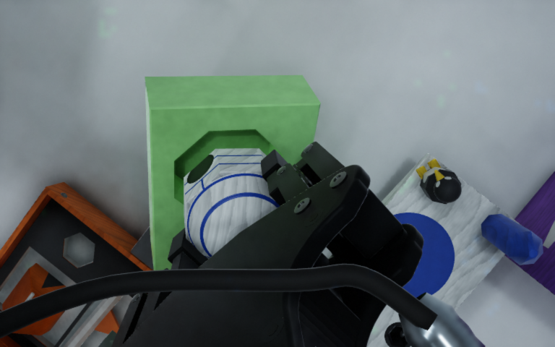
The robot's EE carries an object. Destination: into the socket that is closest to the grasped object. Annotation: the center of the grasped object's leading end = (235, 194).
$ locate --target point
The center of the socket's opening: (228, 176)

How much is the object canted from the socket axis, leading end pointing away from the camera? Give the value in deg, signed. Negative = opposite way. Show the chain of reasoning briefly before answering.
If it were straight, the object would be seen about 40° from end-on
It's seen about 30° from end-on
Its rear end leans 40 - 30 = 10° toward the camera, so its leading end points away from the camera
Answer: 10
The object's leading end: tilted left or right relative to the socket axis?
Right
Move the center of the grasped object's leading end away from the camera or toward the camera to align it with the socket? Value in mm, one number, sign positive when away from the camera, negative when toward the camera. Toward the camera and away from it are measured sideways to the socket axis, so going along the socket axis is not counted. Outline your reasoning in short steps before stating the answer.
Leading end at (235, 194), socket at (228, 176)
Gap along the axis ≈ 9.1 mm
Pushed straight in, it lands at (230, 180)
Its miss has a component of 4.0 px away from the camera
Scale that way ≈ 2.03 px/mm
Offset = 4.0 / 2.03 = 2.0 mm
Answer: -2.0
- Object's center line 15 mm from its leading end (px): (240, 215)
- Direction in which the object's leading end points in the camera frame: [-0.19, -0.45, 0.87]
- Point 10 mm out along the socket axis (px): (233, 192)
